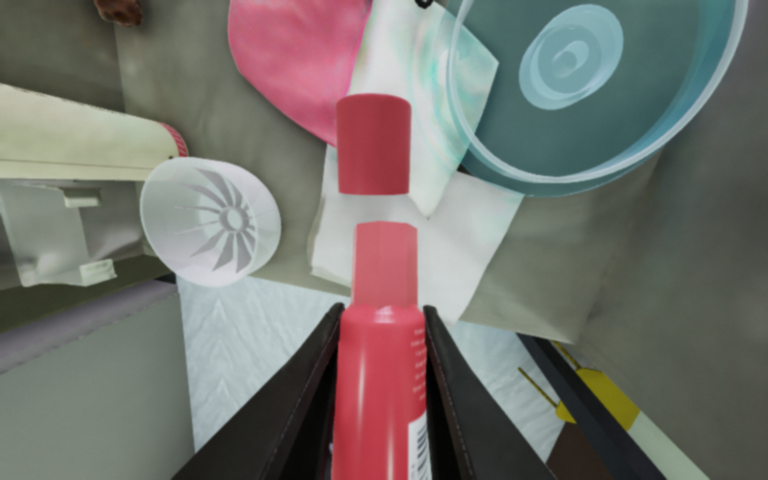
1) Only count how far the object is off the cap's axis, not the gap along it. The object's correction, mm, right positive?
-5.1 mm
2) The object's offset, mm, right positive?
5.1 mm
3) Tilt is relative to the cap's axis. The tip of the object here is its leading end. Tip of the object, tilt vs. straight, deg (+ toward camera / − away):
-26°
